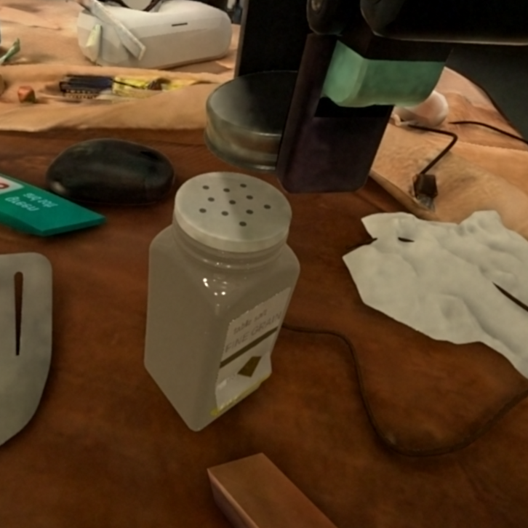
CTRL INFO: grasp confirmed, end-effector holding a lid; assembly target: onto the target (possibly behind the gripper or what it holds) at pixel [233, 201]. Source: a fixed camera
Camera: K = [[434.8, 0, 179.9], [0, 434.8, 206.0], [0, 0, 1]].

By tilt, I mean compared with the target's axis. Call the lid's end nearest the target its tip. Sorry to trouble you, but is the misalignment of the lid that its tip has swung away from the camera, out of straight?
Yes
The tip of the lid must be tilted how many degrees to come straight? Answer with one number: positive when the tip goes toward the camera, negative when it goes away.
+3°
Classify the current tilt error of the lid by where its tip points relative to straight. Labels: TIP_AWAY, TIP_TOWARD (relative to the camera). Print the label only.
TIP_AWAY
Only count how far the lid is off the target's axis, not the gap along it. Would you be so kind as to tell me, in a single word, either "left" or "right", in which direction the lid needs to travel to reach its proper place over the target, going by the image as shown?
left
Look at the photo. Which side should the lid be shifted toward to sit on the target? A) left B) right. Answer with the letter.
A
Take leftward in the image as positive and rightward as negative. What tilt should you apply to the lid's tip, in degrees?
8°
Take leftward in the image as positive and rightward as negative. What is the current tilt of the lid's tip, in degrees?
-8°
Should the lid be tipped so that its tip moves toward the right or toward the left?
Its tip should move toward the left.
